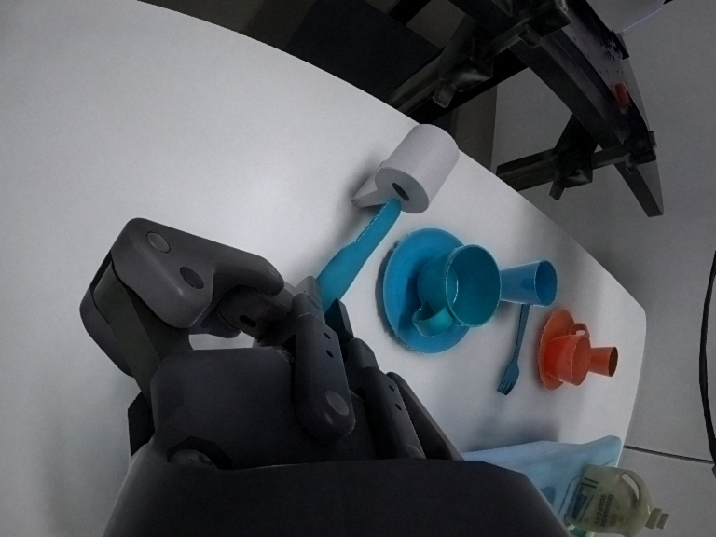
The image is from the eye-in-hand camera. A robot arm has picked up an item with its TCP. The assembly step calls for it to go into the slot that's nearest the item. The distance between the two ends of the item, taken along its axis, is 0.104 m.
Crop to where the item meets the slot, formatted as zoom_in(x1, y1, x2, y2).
zoom_in(340, 160, 450, 270)
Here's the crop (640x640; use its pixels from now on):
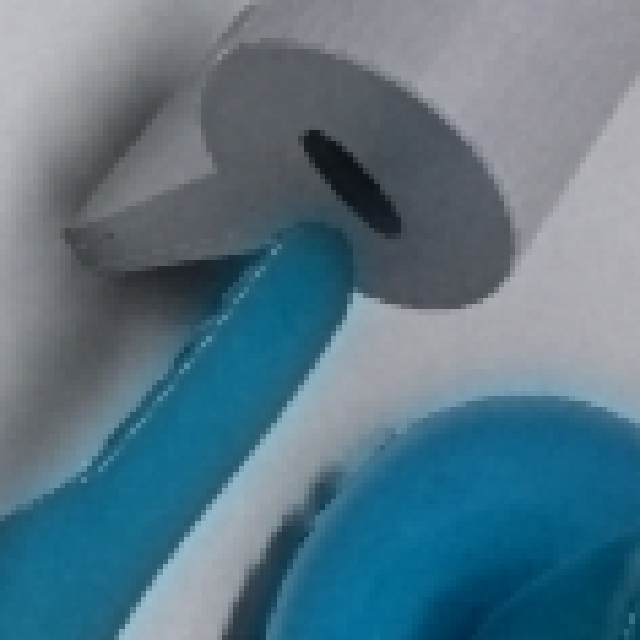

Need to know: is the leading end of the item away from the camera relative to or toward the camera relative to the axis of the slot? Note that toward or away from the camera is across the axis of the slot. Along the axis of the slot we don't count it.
away

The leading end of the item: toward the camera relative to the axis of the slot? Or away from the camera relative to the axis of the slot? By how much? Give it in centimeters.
0.65 cm away

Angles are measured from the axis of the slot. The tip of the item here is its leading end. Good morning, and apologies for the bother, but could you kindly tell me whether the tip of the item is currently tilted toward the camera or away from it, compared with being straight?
Away

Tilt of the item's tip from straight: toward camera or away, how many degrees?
Away, 11.1°
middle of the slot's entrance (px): (352, 184)
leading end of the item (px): (339, 238)
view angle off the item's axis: 46.3°
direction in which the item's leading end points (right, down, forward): [0.51, -0.69, 0.50]
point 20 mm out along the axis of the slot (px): (252, 322)
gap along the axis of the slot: 0.21 cm
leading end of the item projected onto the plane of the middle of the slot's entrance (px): (349, 224)
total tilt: 11.2°
